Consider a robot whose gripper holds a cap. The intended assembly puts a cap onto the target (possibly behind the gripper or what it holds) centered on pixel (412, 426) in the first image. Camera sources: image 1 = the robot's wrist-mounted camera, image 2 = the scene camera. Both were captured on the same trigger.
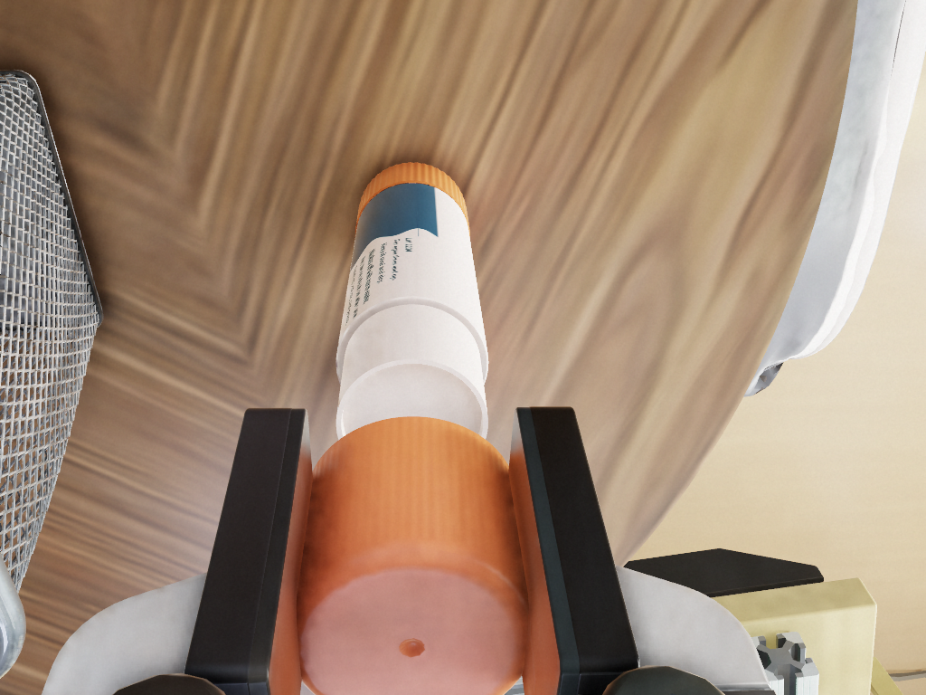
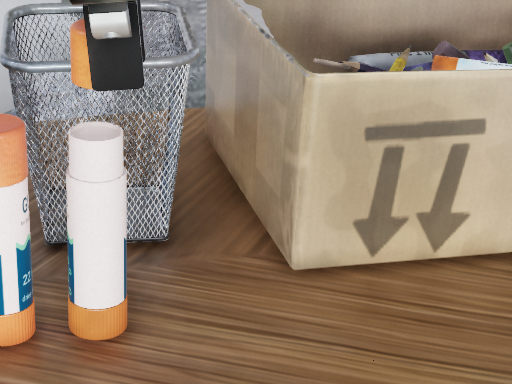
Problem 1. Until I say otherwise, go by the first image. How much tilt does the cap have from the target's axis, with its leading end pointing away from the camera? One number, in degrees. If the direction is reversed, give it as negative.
-1
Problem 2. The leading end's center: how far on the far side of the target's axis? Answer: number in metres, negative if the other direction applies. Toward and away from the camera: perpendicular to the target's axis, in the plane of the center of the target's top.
-0.0038
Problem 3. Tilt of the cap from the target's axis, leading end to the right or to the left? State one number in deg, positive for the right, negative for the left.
0
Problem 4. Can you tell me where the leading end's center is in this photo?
[412, 503]
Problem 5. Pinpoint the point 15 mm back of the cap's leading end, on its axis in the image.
[412, 585]
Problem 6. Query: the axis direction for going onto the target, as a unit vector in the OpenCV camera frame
[-0.05, -0.48, 0.88]
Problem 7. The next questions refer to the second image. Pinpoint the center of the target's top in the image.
[95, 130]
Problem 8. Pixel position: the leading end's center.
[103, 79]
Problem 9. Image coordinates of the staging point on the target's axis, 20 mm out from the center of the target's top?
[94, 87]
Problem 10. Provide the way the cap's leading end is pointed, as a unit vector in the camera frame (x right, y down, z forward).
[-0.02, 0.91, 0.41]
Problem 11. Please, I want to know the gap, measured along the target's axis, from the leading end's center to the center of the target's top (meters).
0.0240 m
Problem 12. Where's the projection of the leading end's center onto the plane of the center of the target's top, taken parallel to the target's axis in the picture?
[104, 131]
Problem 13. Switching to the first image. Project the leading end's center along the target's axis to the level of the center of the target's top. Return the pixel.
[412, 405]
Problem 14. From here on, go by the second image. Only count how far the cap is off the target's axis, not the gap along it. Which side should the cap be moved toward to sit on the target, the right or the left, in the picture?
left
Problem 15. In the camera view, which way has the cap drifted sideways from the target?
To the right
